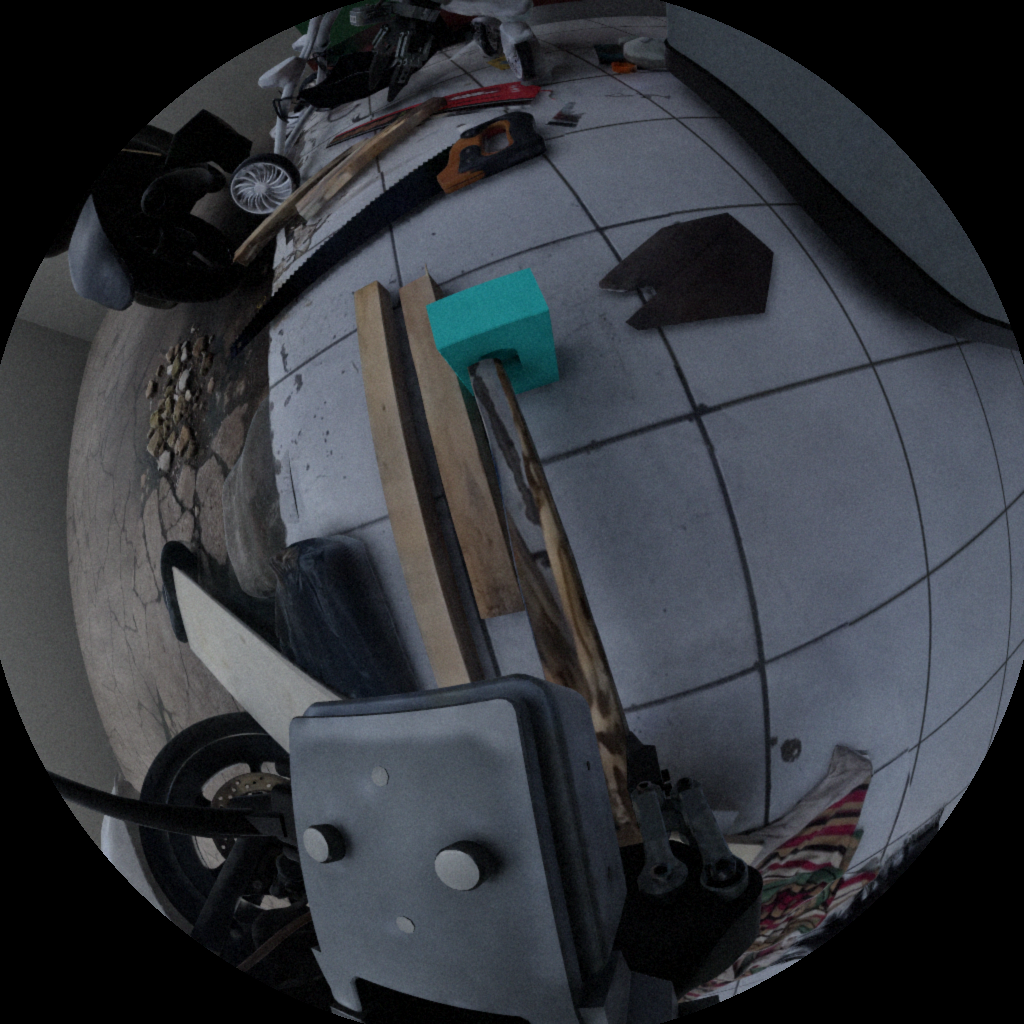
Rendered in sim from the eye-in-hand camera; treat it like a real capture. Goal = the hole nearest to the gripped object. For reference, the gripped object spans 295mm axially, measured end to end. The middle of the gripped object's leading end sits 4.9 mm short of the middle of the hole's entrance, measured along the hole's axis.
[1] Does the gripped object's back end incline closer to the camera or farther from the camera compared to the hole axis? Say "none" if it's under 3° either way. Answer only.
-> closer
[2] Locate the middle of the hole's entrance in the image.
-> [501, 364]
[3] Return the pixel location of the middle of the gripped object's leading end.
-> [489, 375]
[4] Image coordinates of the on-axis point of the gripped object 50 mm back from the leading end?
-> [510, 440]
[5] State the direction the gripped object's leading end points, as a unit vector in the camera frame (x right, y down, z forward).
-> [-0.27, -0.91, 0.31]
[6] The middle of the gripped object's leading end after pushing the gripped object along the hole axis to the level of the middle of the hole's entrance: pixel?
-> [487, 369]
